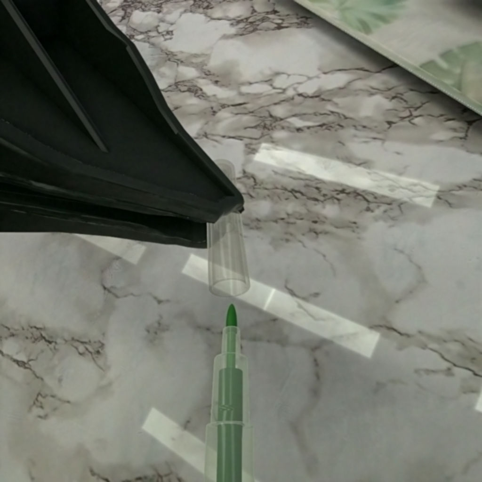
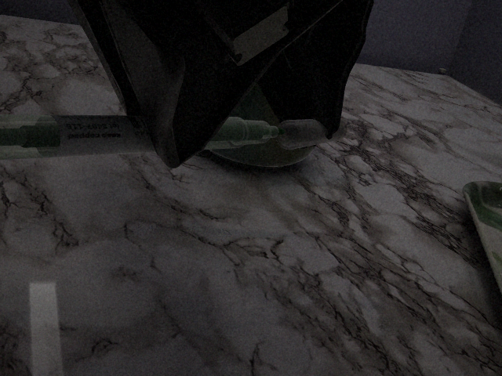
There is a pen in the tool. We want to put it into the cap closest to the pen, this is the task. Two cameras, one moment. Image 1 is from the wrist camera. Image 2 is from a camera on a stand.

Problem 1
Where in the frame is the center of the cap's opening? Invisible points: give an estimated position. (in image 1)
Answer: [229, 288]
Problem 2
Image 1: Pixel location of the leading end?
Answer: [231, 303]
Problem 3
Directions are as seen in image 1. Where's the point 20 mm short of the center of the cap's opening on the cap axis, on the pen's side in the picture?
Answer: [236, 367]
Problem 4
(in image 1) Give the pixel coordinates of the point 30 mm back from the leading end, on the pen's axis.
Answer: [229, 441]
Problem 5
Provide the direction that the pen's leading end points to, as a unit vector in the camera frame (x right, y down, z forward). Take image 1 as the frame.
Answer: [0.00, -0.84, 0.54]
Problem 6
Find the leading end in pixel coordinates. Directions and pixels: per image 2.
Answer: [284, 131]
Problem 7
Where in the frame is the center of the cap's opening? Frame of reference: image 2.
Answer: [288, 134]
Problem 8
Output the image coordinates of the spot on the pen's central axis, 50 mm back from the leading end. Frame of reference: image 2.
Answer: [187, 133]
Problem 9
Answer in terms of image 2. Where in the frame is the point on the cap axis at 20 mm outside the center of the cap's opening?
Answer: [258, 138]
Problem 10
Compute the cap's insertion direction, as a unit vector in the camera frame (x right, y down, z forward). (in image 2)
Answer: [0.53, -0.13, 0.84]
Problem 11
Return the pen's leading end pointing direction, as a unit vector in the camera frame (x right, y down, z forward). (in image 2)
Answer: [0.60, -0.08, 0.80]
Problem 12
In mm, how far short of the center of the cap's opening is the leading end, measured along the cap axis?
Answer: 5.4 mm
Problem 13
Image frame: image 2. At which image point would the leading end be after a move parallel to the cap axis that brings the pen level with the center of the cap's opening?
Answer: [292, 130]
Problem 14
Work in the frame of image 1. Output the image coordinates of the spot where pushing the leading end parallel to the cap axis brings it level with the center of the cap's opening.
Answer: [230, 283]
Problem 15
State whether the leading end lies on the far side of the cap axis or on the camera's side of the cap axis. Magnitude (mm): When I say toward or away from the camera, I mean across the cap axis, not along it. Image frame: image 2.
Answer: camera's side, 1.8 mm
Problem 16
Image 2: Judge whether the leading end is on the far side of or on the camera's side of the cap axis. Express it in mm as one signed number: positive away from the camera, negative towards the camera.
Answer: -1.8
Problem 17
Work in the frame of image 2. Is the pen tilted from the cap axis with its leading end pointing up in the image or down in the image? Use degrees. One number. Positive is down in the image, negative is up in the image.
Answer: 3
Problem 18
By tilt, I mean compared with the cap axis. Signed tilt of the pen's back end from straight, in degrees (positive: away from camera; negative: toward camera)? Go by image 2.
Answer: +4°
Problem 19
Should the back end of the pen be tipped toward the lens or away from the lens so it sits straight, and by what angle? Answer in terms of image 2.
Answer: Toward the lens, 4°
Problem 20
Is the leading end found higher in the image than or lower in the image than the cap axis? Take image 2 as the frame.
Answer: higher
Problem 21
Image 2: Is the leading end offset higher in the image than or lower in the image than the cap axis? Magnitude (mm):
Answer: higher, 1.3 mm
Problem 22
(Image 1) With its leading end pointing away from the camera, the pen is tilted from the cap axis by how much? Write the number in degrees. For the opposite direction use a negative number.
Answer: -1
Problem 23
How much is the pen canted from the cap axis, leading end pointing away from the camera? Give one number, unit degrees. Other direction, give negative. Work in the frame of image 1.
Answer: -1
